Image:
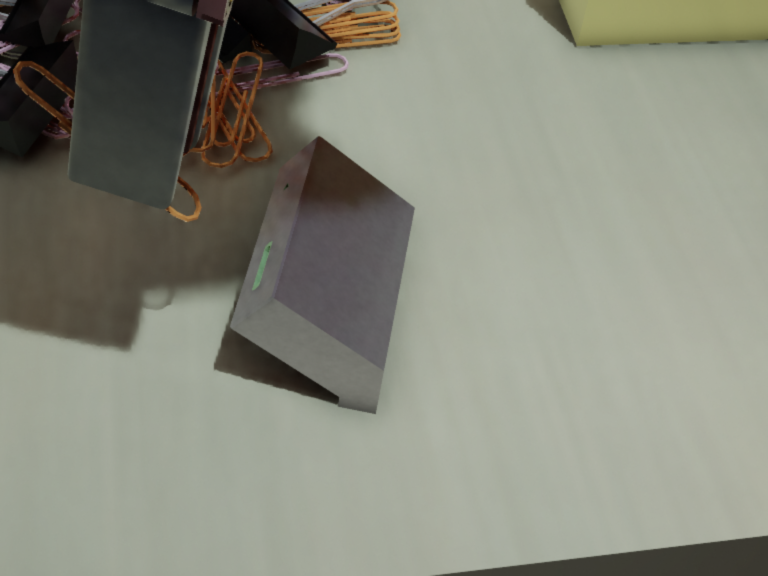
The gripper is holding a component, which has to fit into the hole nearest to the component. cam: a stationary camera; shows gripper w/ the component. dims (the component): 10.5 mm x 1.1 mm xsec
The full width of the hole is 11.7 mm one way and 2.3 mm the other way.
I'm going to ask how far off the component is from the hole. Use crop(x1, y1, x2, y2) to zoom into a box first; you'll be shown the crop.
crop(150, 160, 330, 340)
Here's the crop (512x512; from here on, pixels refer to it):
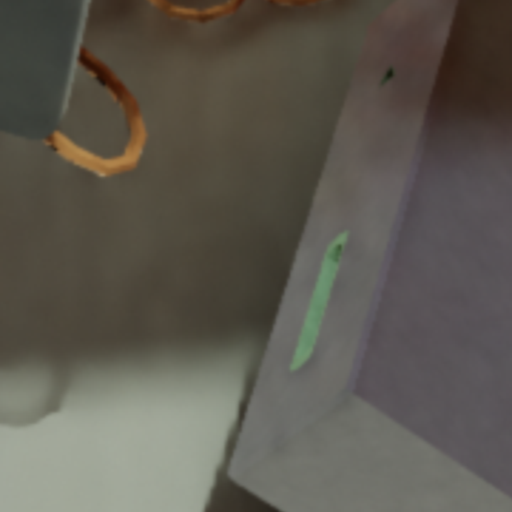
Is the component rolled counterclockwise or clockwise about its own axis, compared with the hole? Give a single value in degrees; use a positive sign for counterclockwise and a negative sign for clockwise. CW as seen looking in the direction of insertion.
4
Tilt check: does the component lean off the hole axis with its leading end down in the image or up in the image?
down
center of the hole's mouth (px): (319, 300)
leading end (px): (140, 154)
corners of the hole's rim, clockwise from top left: (327, 252), (344, 239), (311, 348), (293, 361)
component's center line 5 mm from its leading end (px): (88, 113)
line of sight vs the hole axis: 71°
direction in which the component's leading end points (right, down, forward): [0.69, 0.58, 0.43]
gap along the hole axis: 18.3 mm
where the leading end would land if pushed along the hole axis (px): (332, 284)
